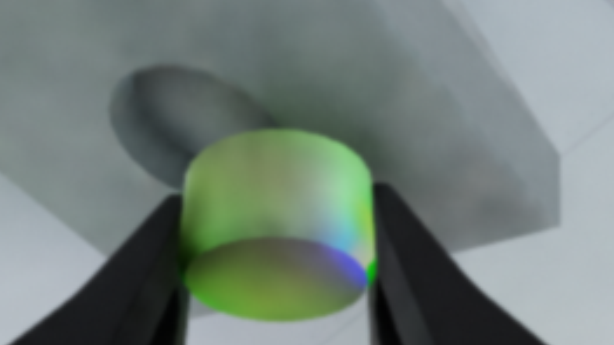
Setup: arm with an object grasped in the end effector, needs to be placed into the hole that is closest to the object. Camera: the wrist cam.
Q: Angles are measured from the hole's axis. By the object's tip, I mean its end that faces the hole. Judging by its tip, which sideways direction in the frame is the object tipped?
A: Left
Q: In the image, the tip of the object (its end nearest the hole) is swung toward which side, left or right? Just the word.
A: left
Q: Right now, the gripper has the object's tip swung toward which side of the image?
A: Left
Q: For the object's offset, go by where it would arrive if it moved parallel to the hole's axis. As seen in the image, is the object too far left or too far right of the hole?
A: Too far right
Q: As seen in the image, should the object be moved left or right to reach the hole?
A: Left
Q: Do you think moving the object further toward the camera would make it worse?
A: Yes
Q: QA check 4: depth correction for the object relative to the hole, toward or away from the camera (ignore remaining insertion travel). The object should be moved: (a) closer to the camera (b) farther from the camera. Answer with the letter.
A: b
